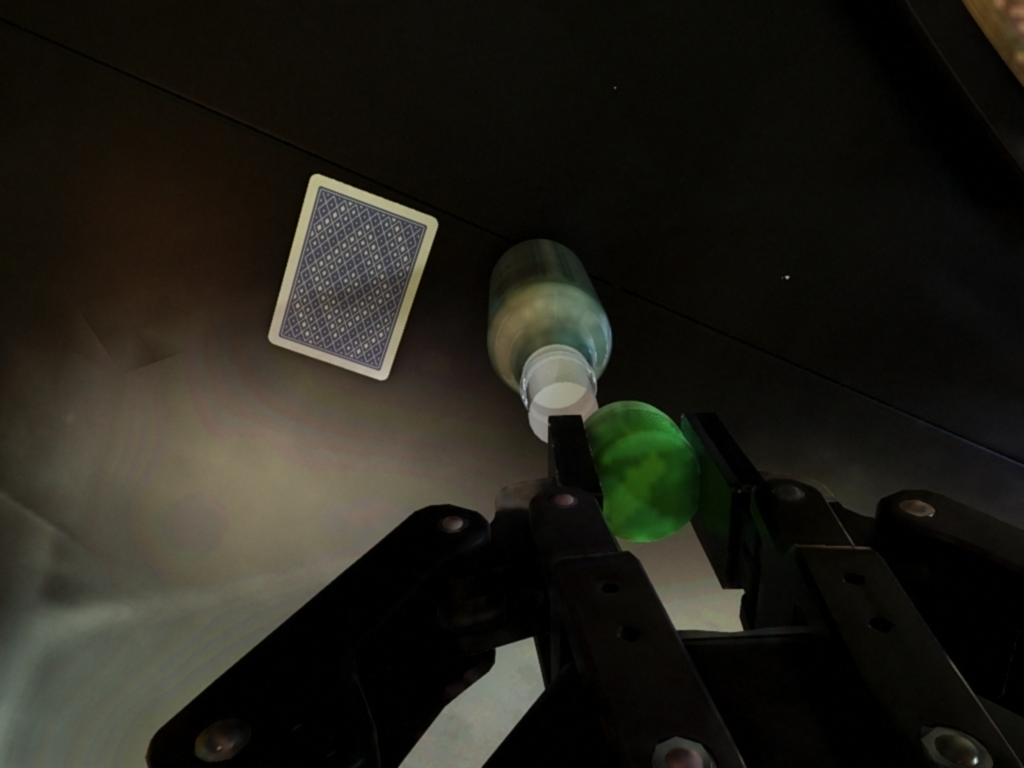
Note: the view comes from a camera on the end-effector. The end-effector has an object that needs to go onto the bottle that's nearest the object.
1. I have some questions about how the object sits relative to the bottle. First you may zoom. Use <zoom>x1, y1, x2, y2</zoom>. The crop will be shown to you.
<zoom>410, 270, 690, 550</zoom>
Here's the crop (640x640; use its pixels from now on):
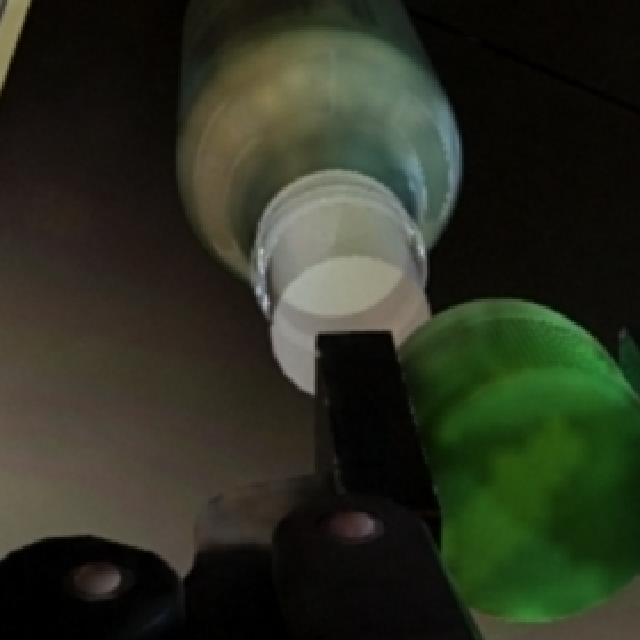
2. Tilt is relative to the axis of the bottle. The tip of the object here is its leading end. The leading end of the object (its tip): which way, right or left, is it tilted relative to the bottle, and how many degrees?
Left, 3°
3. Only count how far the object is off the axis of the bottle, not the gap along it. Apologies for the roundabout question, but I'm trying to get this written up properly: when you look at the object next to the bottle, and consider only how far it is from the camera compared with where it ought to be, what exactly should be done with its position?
Move it farther from the camera
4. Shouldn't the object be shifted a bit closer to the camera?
No
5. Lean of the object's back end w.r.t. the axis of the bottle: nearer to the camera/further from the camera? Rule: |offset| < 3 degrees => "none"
nearer
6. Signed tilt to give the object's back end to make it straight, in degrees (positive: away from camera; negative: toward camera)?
+7°
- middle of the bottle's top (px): [351, 331]
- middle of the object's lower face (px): [493, 415]
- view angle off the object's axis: 22 degrees
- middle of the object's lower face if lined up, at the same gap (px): [384, 505]
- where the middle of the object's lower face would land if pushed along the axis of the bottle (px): [438, 255]
